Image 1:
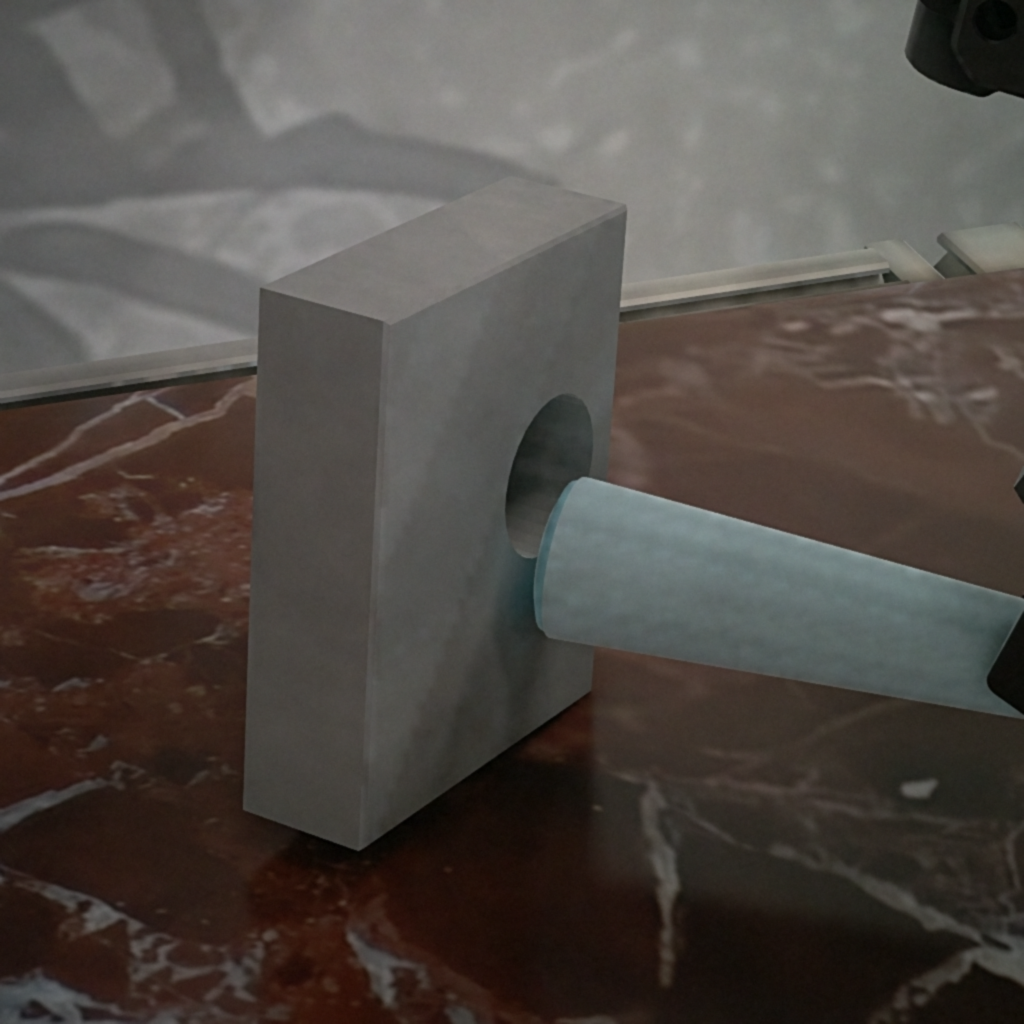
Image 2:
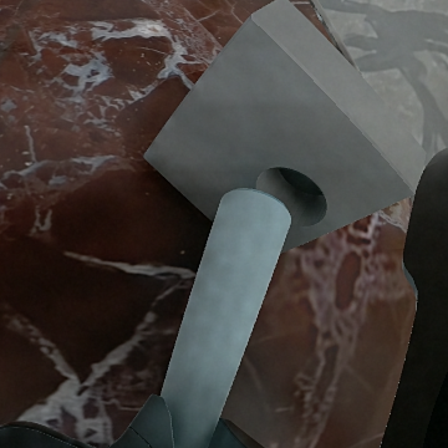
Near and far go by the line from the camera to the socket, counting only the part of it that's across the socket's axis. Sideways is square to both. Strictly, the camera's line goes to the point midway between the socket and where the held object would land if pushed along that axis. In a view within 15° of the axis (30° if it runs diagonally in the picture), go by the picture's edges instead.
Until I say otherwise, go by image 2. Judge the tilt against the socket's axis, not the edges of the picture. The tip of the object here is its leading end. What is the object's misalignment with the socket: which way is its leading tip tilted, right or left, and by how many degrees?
Left, 12 degrees
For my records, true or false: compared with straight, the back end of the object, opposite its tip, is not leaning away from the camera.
False
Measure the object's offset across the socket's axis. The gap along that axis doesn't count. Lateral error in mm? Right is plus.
-9 mm
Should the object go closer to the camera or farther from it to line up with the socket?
Closer
